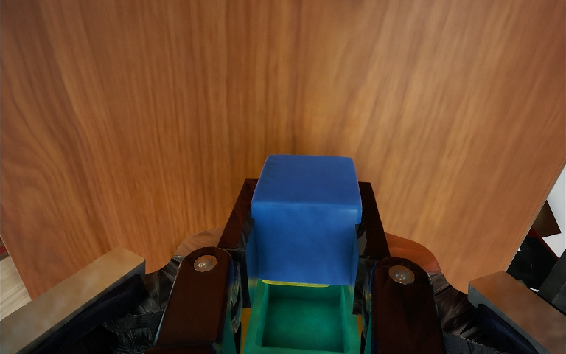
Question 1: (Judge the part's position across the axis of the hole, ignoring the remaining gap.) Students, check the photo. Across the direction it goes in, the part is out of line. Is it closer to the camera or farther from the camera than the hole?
Closer
